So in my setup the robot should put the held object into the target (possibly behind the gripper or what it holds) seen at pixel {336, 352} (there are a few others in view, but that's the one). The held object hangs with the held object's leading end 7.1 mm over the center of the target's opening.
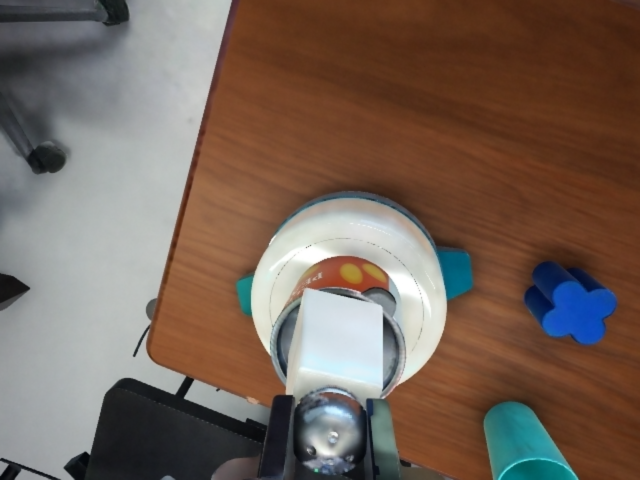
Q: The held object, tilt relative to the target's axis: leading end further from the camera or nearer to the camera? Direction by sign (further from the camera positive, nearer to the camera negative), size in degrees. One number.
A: -0.1
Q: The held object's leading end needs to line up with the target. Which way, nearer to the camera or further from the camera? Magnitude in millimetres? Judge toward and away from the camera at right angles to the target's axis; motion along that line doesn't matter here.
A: 14.5 mm further
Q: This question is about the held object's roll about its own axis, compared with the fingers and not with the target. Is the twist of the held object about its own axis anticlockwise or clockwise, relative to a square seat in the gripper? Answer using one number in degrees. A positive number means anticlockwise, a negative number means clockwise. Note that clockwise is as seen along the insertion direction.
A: -12.0
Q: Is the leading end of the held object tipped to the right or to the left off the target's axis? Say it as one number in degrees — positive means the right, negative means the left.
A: -5.2
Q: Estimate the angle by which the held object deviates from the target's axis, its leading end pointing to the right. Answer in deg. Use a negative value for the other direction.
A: -5.2
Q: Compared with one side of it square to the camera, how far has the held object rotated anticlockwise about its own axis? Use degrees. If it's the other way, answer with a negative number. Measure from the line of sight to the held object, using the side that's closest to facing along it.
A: -11.2
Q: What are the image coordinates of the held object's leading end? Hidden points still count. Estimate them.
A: (334, 330)
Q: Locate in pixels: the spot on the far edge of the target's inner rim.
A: (324, 404)
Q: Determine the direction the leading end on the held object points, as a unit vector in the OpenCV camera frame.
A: [0.05, -0.27, 0.96]
